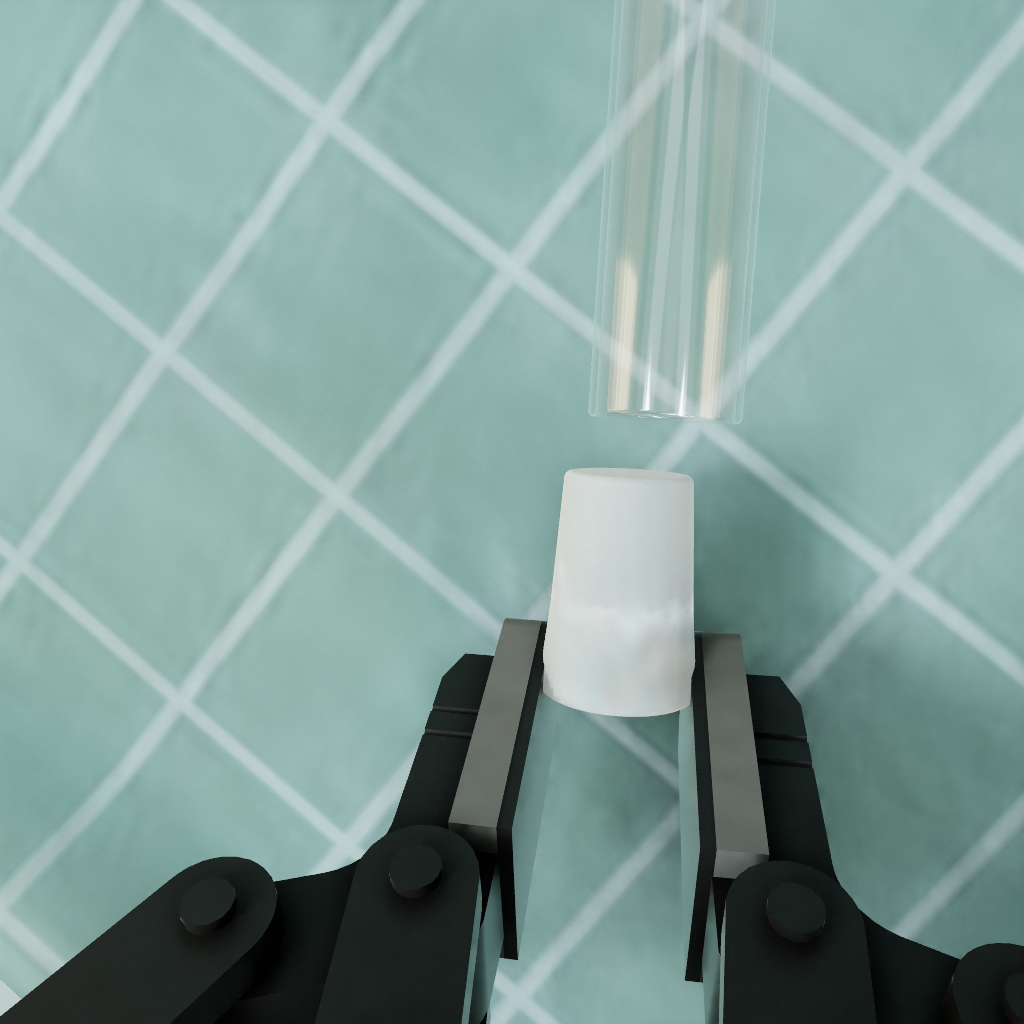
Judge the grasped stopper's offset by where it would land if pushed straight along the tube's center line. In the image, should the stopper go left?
No
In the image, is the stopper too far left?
Yes
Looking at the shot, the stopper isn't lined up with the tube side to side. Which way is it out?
Left
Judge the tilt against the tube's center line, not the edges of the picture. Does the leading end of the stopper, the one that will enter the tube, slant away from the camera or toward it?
toward
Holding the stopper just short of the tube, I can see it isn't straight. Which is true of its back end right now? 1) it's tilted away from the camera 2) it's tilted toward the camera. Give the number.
1
